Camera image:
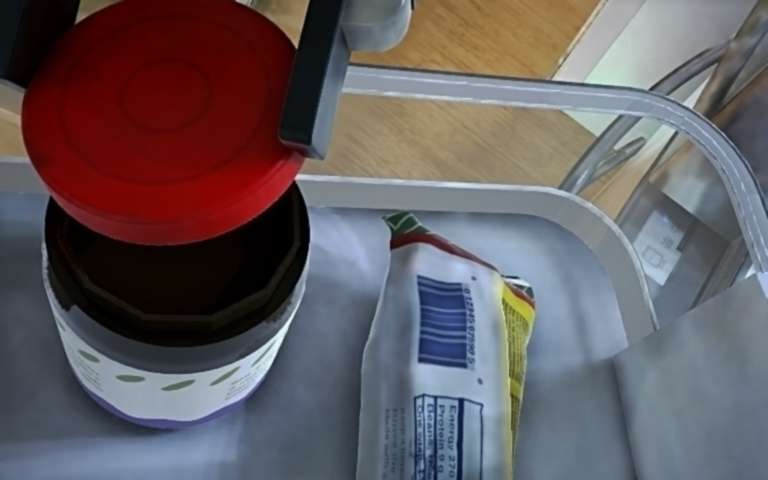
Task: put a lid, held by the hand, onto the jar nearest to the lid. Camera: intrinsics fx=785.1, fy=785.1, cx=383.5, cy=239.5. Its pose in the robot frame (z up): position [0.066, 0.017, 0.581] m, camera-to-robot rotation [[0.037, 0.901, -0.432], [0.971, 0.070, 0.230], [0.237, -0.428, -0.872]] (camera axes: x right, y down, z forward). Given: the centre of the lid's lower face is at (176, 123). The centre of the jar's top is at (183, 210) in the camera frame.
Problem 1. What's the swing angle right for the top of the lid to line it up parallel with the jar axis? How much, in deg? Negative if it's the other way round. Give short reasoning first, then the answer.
Lower end at (176, 123)
10 mm back along its center line: (167, 97)
If it were straight, that would be at (176, 98)
The difference has a component of 9.7 px left
At about 4.66 px/mm, that's 9.7 / 4.66 = 2.1 mm
Its top leans asin(2.1 / 10) = 12° that way, so its lower end points right
=> +12
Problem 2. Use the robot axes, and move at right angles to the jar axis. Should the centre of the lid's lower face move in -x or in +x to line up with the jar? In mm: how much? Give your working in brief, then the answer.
Move right ≈ 2.0 mm, along [-0.05, 1.00, 0.00]
Move away from the camera ≈ -16.0 mm, along [-1.00, -0.05, 0.00]
x: 2.0 × -0.05 + -16.0 × -1.0 = 15.9 mm
=> +x, 15.9 mm
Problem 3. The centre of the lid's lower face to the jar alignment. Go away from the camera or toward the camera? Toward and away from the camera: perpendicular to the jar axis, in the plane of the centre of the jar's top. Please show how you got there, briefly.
Lower end at (176, 123), jar at (183, 210)
Gap along the axis ≈ 13.1 mm
Pushed straight on, it lands at (176, 153)
Its miss has a component of 57.1 px away from the camera
Scale that way ≈ 3.57 px/mm
Offset = 57.1 / 3.57 = 16.0 mm
=> toward
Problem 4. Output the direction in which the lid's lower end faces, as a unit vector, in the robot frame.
[0.02, 0.21, -0.98]
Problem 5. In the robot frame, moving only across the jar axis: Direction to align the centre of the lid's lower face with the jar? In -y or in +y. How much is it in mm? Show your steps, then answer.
Move right ≈ 2.0 mm, along [-0.05, 1.00, 0.00]
Move away from the camera ≈ -16.0 mm, along [-1.00, -0.05, 0.00]
y: 2.0 × 1.0 + -16.0 × -0.05 = 2.8 mm
=> +y, 2.8 mm
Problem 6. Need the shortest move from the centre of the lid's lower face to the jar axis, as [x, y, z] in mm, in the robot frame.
[15.9, 2.9, 0.0]
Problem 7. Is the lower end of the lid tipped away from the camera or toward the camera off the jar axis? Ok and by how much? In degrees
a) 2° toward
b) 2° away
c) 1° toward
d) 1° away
a
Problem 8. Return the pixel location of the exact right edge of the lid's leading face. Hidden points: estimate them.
(313, 115)
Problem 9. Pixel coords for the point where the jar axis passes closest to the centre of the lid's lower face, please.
(184, 183)
